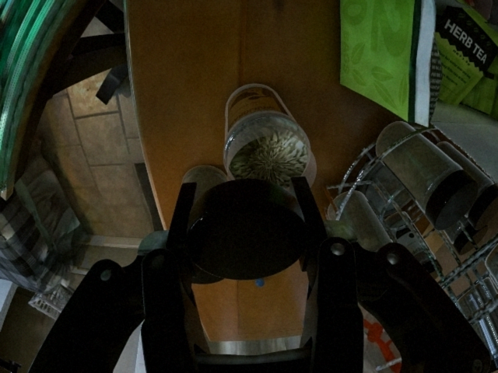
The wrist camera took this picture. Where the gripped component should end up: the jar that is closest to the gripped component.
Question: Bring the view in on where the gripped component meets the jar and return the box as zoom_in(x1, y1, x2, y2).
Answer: zoom_in(100, 90, 330, 320)
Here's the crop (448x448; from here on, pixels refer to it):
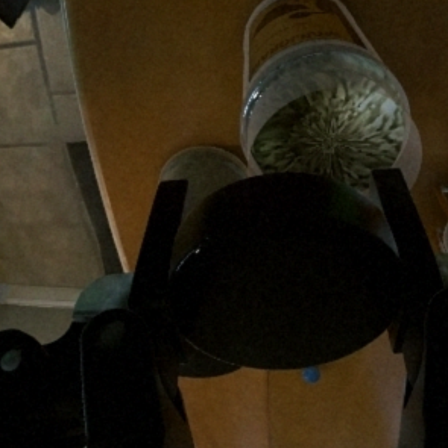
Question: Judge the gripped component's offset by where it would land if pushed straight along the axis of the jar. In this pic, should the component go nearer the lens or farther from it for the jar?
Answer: Nearer
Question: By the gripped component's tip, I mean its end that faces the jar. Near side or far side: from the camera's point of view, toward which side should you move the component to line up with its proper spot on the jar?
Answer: Near side
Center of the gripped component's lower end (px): x=283, y=262
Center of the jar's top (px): x=329, y=142
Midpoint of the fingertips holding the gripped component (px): x=281, y=200
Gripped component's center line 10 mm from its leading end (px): x=287, y=300
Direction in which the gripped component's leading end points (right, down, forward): [-0.07, -0.59, 0.80]
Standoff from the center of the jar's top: 30 mm
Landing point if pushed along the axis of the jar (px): x=276, y=174
